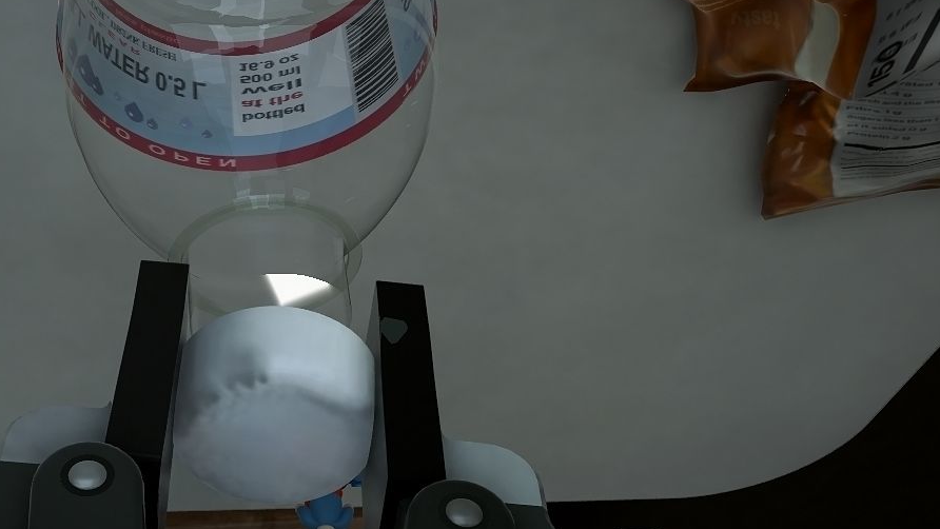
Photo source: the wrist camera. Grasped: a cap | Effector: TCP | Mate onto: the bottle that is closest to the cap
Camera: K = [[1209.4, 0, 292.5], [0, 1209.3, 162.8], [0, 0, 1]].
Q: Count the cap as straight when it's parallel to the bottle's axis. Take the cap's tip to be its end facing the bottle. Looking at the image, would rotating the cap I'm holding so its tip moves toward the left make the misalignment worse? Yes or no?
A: No

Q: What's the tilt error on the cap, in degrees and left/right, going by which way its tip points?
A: 6° right

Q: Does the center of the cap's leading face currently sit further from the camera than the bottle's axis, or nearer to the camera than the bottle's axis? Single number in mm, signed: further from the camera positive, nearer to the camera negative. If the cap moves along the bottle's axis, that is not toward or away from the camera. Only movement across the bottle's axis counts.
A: 7.3

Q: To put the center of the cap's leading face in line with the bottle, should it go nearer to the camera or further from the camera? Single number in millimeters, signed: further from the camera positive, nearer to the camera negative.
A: -7.3

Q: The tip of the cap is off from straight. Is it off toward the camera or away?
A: away
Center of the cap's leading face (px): (276, 378)
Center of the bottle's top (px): (271, 323)
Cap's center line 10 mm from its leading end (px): (274, 433)
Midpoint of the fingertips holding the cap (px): (279, 331)
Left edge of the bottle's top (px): (189, 331)
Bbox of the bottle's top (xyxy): [188, 273, 352, 368]
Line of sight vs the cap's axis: 47 degrees
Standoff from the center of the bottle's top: 4.3 mm
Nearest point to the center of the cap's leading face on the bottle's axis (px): (274, 349)
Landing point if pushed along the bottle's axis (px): (273, 352)
